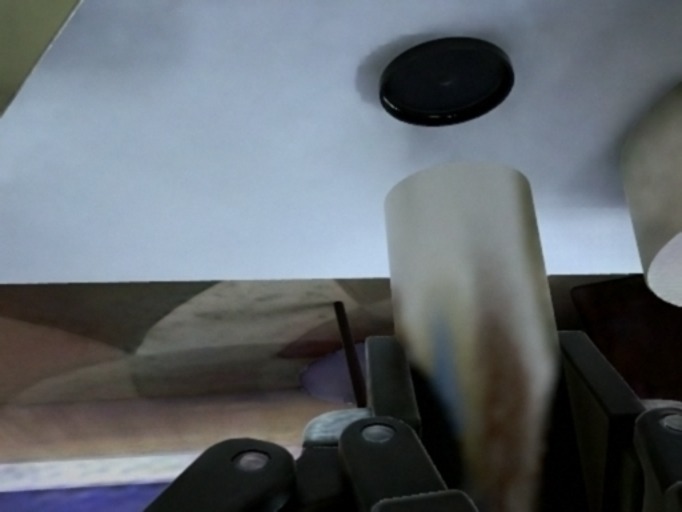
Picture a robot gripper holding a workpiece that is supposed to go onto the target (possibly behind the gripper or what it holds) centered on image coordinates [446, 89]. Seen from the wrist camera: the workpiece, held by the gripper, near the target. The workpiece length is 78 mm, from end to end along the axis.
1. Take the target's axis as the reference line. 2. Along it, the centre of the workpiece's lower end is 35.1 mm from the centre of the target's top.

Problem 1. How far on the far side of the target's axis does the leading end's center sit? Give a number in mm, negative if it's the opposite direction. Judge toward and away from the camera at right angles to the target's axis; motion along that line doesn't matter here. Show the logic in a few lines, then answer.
Leading end at (456, 200), target at (446, 89)
Gap along the axis ≈ 35.1 mm
Pushed straight on, it lands at (436, 67)
Its miss has a component of 24.1 px toward the camera
Scale that way ≈ 2.46 px/mm
Offset = 24.1 / 2.46 = 9.8 mm
=> -9.8
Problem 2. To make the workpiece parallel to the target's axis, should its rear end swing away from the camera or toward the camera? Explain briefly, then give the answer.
If it were straight, the workpiece would be seen about 63° from end-on
It's seen about 61° from end-on
Its rear end leans 63 - 61 = 2° toward the camera, so its leading end points away from the camera
=> Away
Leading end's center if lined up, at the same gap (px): (466, 218)
